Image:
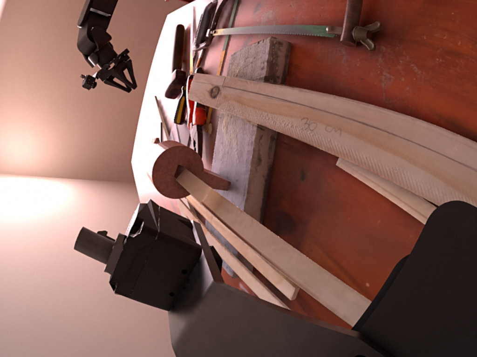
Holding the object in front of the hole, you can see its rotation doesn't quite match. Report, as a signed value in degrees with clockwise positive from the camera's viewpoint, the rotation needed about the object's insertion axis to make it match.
-28 degrees
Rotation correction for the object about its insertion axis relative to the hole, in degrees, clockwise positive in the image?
-28
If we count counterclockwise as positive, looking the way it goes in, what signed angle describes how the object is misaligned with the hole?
-28°
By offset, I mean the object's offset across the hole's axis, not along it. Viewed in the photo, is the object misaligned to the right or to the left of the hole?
Right
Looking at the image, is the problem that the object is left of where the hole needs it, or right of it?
It's right of it.
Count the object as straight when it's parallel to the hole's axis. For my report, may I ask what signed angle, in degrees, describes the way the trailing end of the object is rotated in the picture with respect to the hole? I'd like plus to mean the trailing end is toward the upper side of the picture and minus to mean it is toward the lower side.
-6°
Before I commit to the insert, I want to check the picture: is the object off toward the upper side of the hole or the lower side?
It's off toward the lower side in the picture.
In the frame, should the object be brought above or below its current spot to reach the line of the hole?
Above
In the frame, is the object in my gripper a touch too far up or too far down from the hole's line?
down
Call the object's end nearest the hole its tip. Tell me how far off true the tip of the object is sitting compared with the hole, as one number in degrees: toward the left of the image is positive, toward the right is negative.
6°
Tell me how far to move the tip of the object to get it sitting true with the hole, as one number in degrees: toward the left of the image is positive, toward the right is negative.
-6°
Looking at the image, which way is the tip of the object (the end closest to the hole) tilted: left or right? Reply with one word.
left
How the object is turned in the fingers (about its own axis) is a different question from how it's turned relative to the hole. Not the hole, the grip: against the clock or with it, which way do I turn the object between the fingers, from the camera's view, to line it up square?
against
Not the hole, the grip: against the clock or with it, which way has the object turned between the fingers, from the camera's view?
with
